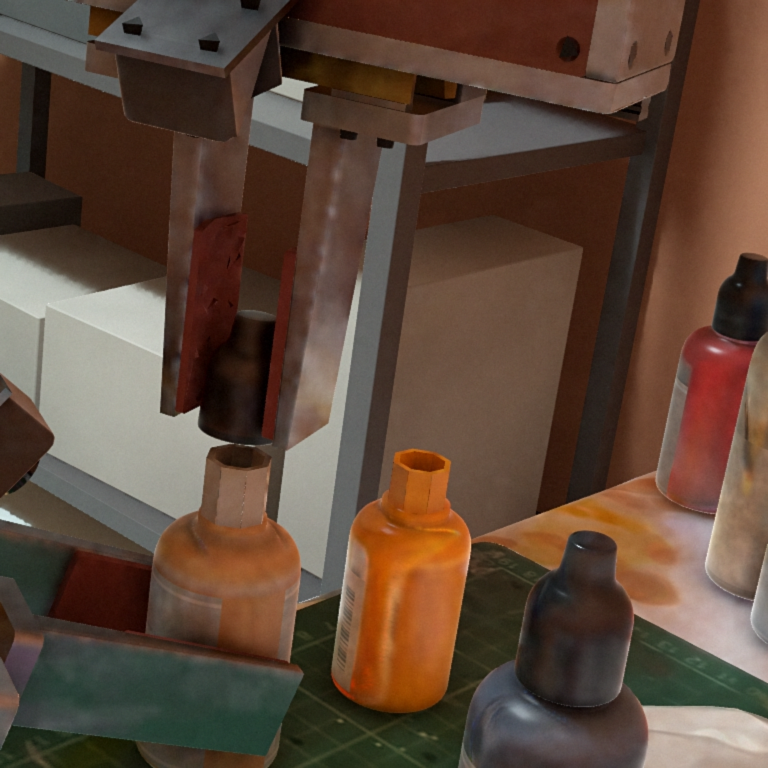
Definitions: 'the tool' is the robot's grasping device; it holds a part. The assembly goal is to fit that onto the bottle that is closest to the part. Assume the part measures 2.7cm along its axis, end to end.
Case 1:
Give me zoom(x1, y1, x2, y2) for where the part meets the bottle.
zoom(130, 260, 400, 530)
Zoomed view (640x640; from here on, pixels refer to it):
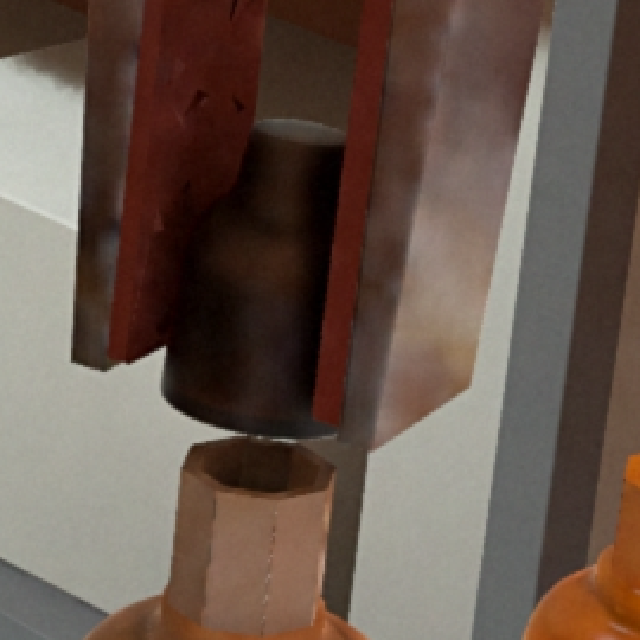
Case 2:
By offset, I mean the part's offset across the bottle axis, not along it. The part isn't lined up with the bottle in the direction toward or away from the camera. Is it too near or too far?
Too far
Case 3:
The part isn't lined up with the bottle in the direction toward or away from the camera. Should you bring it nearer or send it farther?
Nearer
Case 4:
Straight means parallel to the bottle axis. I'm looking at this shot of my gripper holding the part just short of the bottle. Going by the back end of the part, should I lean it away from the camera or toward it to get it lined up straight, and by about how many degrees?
Toward the camera, 5.0°
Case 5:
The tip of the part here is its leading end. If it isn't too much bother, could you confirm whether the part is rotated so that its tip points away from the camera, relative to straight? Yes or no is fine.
No
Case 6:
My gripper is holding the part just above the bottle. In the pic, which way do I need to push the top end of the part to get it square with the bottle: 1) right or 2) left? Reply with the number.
2
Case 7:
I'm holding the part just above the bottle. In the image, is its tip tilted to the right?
No
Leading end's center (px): [260, 405]
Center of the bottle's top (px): [258, 466]
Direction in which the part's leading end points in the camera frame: [-0.17, 0.95, 0.28]
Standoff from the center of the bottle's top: 5 mm
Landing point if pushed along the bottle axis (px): [255, 452]
